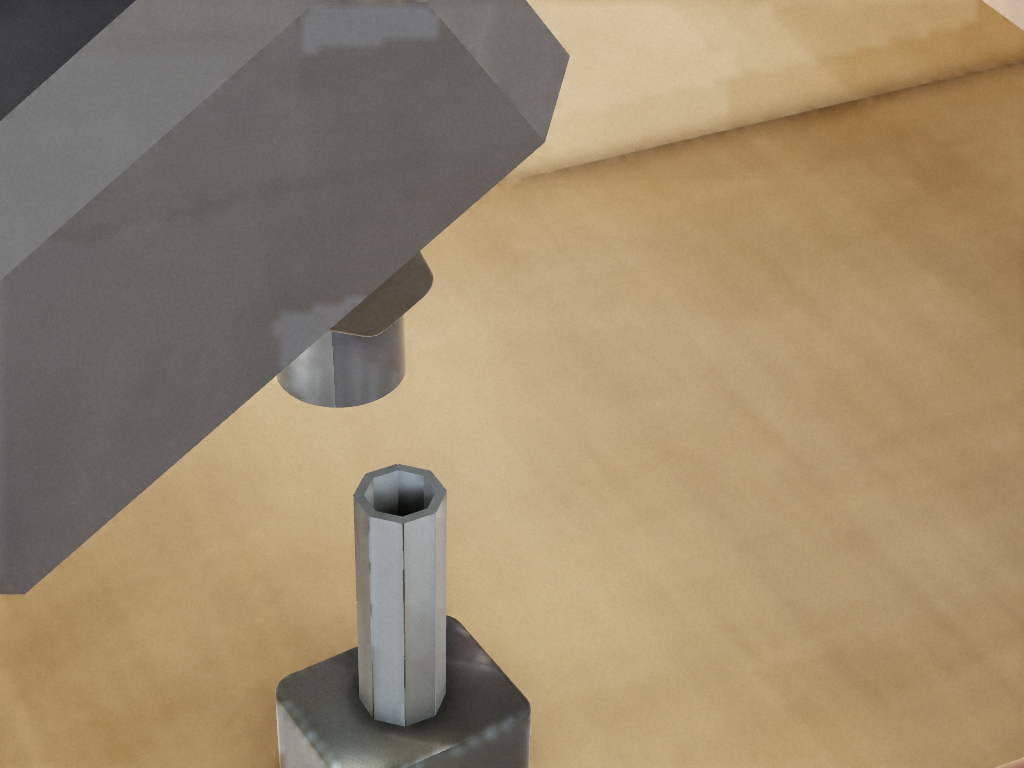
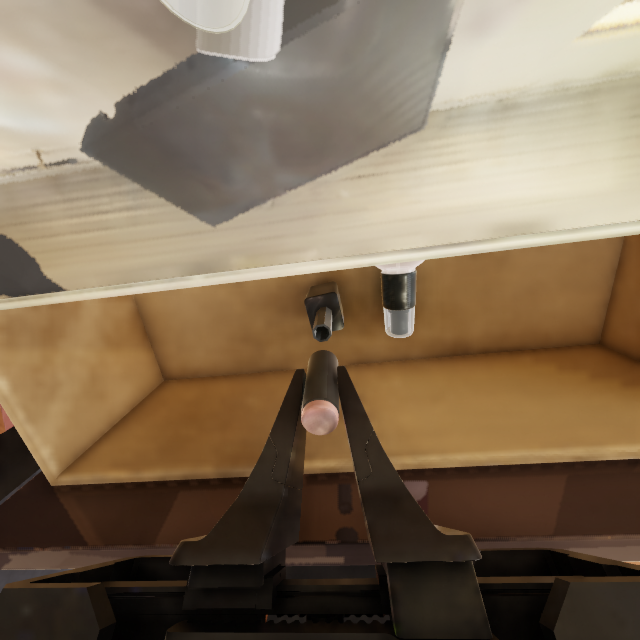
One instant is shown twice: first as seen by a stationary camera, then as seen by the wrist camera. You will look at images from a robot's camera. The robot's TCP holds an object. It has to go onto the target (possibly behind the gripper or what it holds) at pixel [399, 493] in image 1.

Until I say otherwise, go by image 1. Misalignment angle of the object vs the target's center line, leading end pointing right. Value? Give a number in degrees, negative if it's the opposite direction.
1

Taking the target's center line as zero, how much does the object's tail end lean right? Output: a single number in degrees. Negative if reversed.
-1

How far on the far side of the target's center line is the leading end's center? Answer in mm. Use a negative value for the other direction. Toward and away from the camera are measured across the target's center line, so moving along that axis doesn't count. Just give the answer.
-4.1

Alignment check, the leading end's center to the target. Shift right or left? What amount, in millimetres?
7.5 mm right
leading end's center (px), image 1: [340, 366]
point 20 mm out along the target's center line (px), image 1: [398, 378]
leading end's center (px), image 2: [323, 363]
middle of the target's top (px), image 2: [321, 333]
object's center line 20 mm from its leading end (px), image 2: [322, 383]
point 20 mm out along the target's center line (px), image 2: [320, 346]
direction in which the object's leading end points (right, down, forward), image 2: [0.04, -0.35, 0.94]
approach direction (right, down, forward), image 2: [0.06, -0.33, 0.94]
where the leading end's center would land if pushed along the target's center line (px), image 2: [324, 344]
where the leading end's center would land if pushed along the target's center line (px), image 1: [345, 513]

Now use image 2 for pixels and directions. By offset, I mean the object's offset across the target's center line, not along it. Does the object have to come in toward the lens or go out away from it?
in

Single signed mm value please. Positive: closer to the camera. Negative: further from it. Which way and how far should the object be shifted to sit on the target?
8.1
